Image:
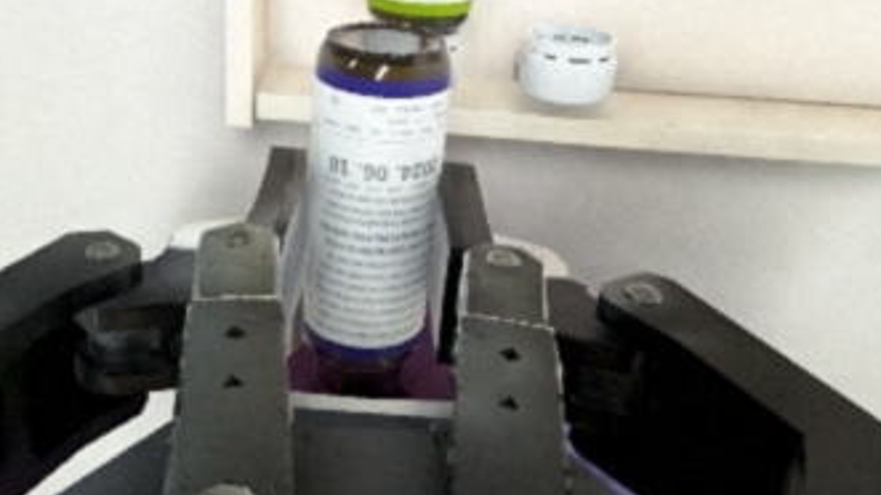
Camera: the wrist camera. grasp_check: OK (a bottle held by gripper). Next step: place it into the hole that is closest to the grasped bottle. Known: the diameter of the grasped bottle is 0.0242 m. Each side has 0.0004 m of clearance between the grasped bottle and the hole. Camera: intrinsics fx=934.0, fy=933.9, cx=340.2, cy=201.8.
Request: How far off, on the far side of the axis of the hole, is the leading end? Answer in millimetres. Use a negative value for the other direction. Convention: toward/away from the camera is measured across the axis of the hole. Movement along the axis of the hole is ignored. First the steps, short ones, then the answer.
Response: Leading end at x=358, y=369, hole at x=356, y=411
Gap along the axis ≈ 3.7 mm
Pushed straight in, it lands at x=357, y=384
Its miss has a component of 26.9 px away from the camera
Scale that way ≈ 3.04 px/mm
Offset = 26.9 / 3.04 = 8.8 mm
So: 8.8
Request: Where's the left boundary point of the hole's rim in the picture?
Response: x=293, y=406
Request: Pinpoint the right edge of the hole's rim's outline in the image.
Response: x=419, y=415
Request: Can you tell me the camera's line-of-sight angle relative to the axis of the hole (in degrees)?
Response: 52°
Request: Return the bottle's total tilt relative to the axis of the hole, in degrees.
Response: 1°
